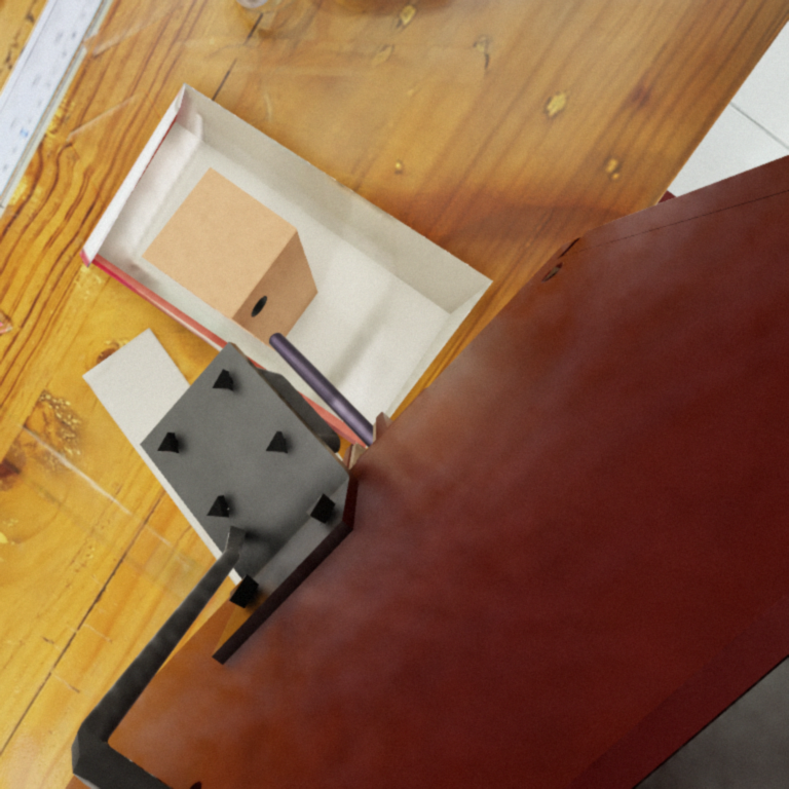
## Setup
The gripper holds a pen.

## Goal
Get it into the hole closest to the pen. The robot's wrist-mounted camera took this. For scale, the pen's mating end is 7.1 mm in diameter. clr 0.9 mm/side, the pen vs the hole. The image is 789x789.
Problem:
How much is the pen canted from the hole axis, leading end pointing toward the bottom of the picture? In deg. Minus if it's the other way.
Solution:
-10
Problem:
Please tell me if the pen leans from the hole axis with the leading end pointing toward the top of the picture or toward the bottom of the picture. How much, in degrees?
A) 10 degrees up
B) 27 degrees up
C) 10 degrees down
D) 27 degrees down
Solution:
A
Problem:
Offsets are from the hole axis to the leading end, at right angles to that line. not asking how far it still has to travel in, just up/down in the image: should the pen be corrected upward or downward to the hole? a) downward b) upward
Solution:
b
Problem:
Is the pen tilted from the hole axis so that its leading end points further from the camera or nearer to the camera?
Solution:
further
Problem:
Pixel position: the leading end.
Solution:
x=273, y=337
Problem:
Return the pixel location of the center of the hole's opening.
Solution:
x=259, y=306
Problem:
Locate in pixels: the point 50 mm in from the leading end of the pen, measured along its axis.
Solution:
x=357, y=423
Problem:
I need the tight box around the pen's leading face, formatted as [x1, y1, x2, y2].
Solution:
[267, 331, 280, 343]
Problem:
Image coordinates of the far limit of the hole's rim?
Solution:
x=262, y=308
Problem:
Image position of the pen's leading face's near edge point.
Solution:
x=270, y=334
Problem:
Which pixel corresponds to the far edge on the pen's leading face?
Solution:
x=276, y=339
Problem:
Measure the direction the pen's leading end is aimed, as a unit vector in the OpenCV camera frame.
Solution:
[-0.70, -0.69, 0.21]
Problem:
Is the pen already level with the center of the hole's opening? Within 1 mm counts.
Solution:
no
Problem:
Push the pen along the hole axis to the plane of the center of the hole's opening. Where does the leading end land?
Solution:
x=249, y=320
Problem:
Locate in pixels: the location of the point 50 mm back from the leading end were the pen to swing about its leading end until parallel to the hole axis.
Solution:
x=375, y=407
